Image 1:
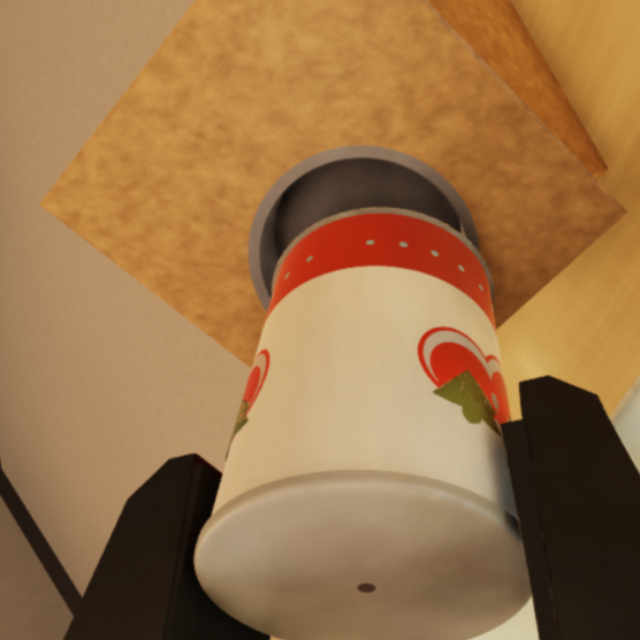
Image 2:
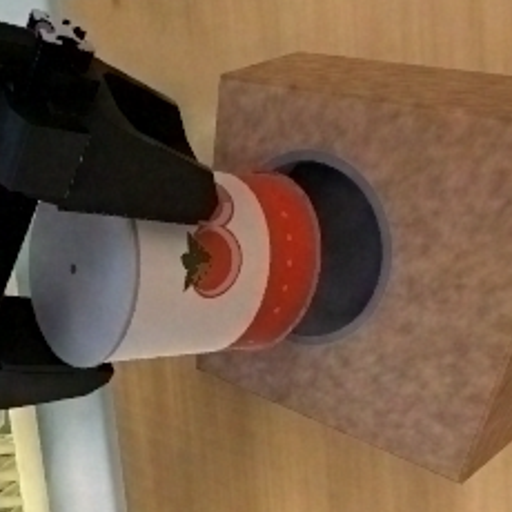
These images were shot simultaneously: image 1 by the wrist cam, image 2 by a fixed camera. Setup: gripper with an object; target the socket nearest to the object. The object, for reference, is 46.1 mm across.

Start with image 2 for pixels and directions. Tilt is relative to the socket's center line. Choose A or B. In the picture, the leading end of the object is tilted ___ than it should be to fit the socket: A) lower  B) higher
A
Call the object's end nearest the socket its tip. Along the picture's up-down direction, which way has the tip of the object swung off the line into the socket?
Downward
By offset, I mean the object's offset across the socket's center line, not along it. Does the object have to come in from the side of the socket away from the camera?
Yes
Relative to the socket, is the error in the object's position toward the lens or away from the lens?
Away from the lens
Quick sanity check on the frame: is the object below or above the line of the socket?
Above
